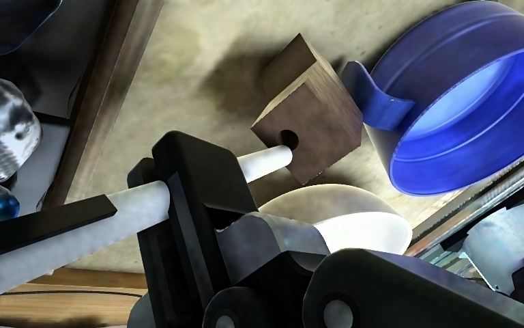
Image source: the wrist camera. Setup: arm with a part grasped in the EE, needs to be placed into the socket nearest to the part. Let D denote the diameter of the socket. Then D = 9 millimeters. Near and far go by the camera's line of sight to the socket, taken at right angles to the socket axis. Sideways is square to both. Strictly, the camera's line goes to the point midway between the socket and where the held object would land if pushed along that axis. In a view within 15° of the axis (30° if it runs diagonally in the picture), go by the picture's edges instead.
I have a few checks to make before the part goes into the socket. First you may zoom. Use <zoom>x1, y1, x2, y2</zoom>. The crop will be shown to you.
<zoom>240, 100, 360, 220</zoom>
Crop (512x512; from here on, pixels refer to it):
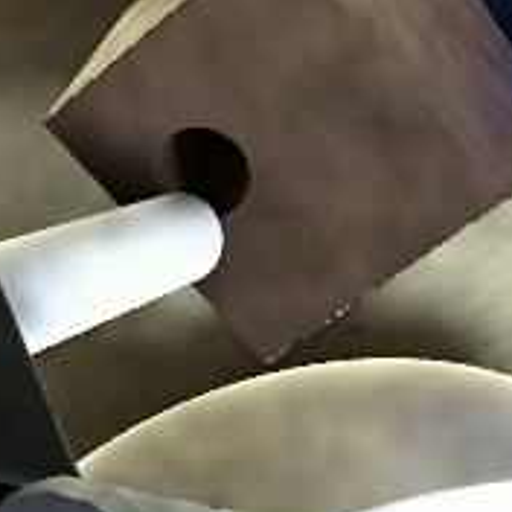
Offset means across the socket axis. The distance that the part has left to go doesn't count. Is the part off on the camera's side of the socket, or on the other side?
the other side
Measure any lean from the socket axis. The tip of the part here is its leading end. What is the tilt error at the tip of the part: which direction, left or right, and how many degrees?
Right, 14°
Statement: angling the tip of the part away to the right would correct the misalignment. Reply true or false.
false
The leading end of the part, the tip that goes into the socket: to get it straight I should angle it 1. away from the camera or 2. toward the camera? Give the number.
2
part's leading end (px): (184, 236)
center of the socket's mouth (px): (200, 173)
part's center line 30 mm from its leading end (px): (49, 286)
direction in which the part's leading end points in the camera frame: [0.38, -0.14, 0.91]
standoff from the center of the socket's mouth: 3.8 mm
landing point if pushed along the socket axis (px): (192, 218)
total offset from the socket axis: 4.6 mm
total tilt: 19 degrees
